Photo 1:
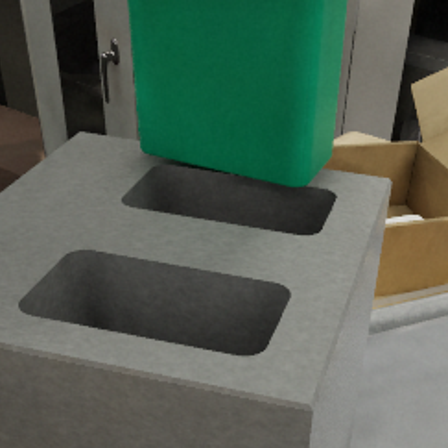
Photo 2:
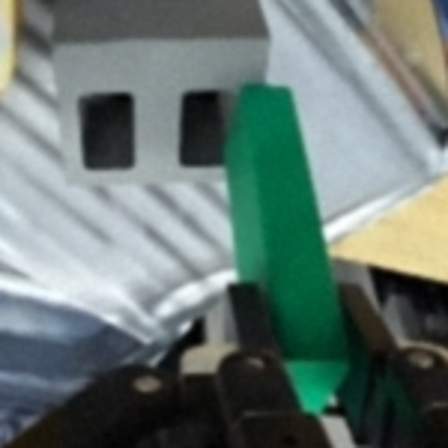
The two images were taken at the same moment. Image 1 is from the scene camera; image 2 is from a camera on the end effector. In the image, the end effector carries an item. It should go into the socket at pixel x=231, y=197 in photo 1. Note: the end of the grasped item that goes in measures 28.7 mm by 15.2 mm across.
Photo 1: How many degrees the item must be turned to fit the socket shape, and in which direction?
7° counterclockwise
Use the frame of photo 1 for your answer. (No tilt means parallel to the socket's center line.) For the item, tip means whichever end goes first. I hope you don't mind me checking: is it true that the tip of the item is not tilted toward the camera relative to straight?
Yes
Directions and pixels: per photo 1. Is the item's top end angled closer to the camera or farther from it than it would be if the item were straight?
It's angled closer to the camera.
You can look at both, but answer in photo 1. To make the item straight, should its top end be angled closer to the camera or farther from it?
It should be angled farther from the camera.
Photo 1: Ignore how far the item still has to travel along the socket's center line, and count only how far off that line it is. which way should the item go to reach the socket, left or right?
left
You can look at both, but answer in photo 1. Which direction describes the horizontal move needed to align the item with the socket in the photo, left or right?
Left
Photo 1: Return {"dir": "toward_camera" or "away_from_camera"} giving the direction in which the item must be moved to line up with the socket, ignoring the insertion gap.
{"dir": "toward_camera"}
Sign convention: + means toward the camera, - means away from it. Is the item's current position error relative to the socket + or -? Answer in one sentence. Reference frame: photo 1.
The error is -.
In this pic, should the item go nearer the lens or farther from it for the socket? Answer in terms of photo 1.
Nearer
